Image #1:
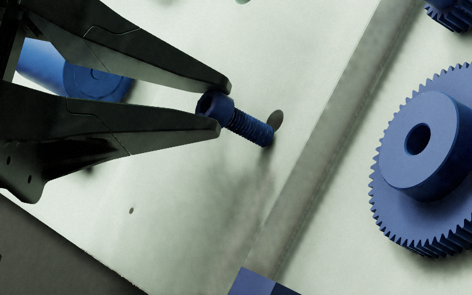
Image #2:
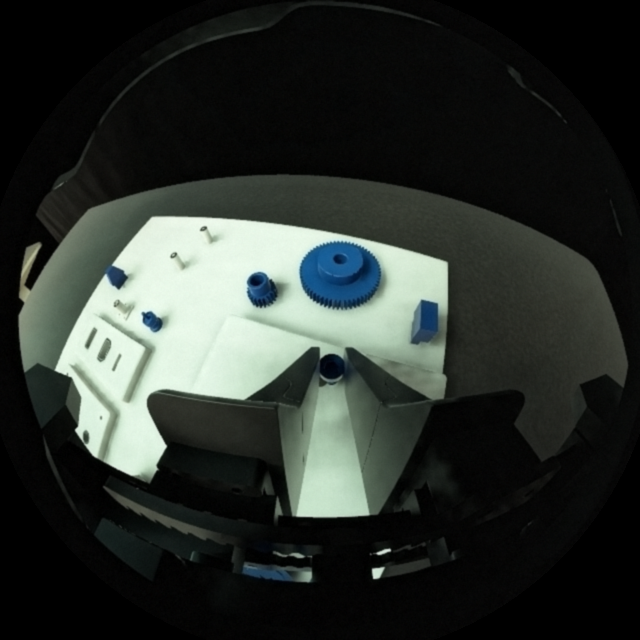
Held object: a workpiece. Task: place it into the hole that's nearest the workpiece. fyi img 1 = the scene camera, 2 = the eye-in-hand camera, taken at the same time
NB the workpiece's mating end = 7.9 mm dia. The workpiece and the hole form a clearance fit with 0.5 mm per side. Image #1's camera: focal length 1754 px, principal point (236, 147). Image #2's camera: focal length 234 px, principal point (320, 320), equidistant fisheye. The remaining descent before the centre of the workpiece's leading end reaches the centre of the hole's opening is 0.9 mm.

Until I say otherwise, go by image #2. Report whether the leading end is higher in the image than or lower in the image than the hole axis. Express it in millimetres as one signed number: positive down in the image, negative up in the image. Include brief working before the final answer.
Leading end at (331, 378), hole at (320, 379)
Gap along the axis ≈ 0.9 mm
Pushed straight in, it lands at (331, 378)
Its miss has a component of 0.2 px up in the image
Scale that way ≈ 1.68 px/mm
Offset = 0.2 / 1.68 = 0.1 mm
Final answer: -0.1
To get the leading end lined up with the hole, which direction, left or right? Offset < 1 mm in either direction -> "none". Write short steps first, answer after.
Leading end at (331, 378), hole at (320, 379)
Gap along the axis ≈ 0.9 mm
Pushed straight in, it lands at (331, 378)
Its miss has a component of 11.3 px right
Scale that way ≈ 1.75 px/mm
Offset = 11.3 / 1.75 = 6.5 mm
Final answer: Left
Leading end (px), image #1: (267, 137)
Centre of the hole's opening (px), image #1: (274, 121)
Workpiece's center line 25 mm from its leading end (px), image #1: (212, 108)
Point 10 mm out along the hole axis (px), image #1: (253, 109)
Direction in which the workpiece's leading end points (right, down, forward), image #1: [0.76, 0.40, 0.51]
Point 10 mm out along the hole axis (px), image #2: (319, 374)
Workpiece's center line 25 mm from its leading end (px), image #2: (331, 367)
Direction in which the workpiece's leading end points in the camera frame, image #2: [0.05, 0.43, 0.90]
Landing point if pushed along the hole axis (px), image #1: (269, 138)
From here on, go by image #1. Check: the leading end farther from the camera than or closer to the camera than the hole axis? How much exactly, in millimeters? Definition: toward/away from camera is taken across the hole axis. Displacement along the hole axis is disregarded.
Closer, 2.4 mm
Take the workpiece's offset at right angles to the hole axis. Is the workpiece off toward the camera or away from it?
toward
